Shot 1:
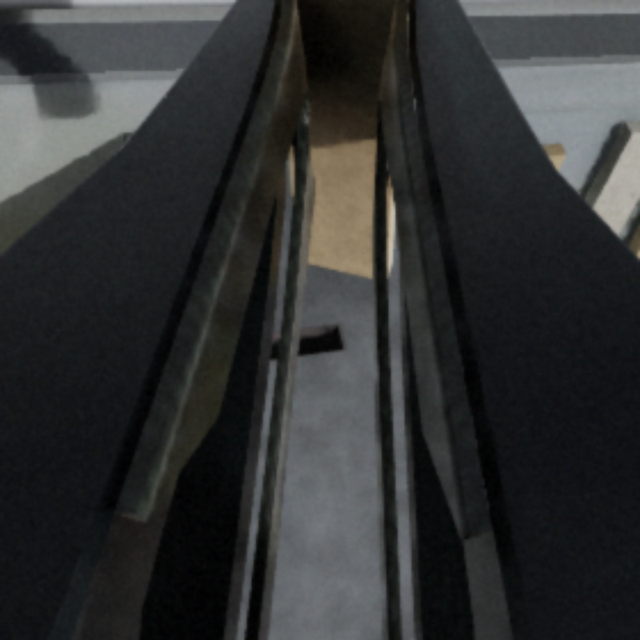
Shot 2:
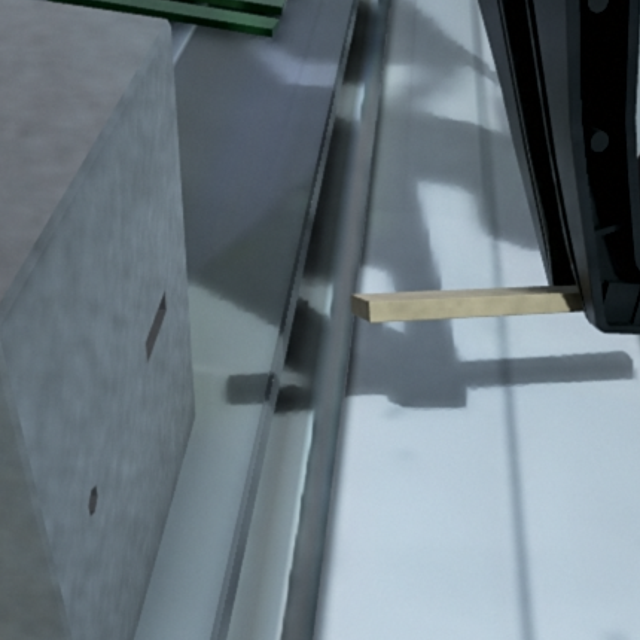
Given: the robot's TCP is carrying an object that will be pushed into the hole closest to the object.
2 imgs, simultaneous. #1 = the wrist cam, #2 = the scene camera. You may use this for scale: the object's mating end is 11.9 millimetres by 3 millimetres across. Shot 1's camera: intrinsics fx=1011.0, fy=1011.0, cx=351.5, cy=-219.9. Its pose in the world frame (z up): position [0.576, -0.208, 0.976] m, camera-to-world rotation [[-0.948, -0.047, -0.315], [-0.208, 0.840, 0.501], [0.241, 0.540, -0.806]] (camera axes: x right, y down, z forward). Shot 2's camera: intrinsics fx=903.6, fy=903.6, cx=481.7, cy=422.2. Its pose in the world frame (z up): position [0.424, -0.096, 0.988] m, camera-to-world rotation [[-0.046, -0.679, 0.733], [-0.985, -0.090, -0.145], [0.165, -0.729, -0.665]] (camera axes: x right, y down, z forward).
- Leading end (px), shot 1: (344, 262)
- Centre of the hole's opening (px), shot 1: (298, 342)
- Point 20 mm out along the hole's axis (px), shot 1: (326, 257)
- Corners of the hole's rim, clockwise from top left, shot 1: (253, 335), (337, 324), (343, 349), (257, 361)
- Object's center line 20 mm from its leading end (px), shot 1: (342, 165)
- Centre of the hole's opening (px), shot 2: (156, 325)
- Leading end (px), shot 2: (357, 308)
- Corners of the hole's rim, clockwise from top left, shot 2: (164, 291), (166, 310), (147, 362), (145, 342)
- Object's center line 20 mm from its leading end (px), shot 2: (485, 302)
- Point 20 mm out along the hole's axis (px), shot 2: (293, 339)
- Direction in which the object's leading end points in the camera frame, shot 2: [-0.95, 0.09, -0.29]
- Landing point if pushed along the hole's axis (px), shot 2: (154, 286)
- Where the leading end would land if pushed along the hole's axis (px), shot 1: (301, 389)
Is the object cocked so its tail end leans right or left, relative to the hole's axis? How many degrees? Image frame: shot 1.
Left, 11 deg
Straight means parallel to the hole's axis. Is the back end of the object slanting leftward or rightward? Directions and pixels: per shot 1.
It slants leftward.
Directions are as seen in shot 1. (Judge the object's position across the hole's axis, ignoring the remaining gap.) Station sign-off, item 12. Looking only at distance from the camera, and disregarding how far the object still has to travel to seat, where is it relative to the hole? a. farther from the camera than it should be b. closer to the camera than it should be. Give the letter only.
b
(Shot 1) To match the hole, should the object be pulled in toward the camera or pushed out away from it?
Pushed out
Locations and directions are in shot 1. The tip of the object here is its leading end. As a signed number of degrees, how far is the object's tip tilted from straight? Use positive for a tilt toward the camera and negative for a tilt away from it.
-8°
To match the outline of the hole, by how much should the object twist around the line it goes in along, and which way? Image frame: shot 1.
Anticlockwise, 30°.
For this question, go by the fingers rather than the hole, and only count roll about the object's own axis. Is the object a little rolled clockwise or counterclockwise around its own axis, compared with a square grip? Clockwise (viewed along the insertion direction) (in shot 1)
Clockwise
